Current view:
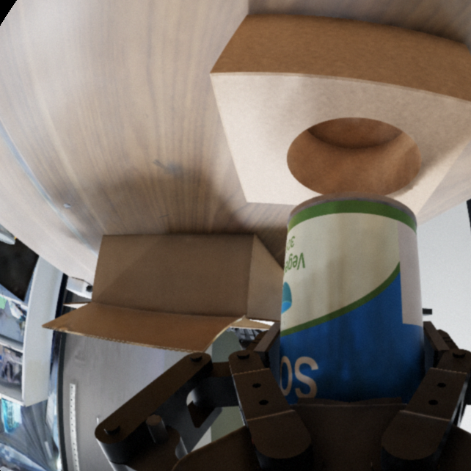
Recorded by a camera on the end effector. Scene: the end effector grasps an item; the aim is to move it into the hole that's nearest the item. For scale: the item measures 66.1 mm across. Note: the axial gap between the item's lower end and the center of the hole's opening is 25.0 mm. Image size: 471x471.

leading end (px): (352, 226)
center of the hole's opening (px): (353, 165)
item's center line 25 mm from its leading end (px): (351, 272)
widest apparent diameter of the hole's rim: 135 px
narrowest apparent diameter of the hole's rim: 81 px
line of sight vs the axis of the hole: 53°
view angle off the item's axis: 64°
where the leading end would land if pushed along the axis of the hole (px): (353, 185)
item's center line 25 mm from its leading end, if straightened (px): (351, 273)

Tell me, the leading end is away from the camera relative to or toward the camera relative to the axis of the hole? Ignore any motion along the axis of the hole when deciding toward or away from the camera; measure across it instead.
away

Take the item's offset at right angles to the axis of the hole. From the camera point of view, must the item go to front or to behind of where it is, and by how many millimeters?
To front, 18 mm

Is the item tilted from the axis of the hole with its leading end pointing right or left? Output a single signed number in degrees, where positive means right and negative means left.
-1

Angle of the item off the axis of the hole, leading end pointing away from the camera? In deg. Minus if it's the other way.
1
